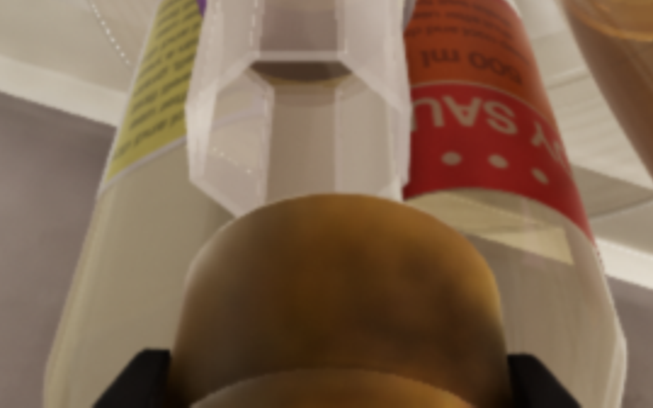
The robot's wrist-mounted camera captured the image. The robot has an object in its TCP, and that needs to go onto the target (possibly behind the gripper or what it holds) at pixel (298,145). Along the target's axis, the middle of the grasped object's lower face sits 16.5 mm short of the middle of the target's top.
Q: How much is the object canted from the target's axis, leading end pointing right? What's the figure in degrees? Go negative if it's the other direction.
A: 1
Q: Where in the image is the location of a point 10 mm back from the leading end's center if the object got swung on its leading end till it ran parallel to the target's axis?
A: [340, 379]
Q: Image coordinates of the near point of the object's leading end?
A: [343, 187]
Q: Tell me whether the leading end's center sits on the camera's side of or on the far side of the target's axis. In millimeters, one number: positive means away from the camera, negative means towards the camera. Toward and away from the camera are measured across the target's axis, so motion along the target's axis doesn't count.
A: 8.1
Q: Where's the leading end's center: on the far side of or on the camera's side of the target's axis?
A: Far side
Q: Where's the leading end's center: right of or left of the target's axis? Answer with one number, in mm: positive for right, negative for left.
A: 5.1
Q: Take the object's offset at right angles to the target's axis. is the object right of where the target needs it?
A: yes
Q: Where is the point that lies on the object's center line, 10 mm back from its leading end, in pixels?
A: [339, 385]
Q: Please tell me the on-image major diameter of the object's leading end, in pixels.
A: 314
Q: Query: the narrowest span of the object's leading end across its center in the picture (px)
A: 212
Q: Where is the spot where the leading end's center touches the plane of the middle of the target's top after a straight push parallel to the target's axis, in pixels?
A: [339, 200]
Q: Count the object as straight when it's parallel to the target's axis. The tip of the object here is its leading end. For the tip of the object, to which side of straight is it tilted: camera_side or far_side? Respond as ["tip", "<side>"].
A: ["tip", "camera_side"]
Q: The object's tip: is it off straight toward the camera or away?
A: Toward, by 5°.
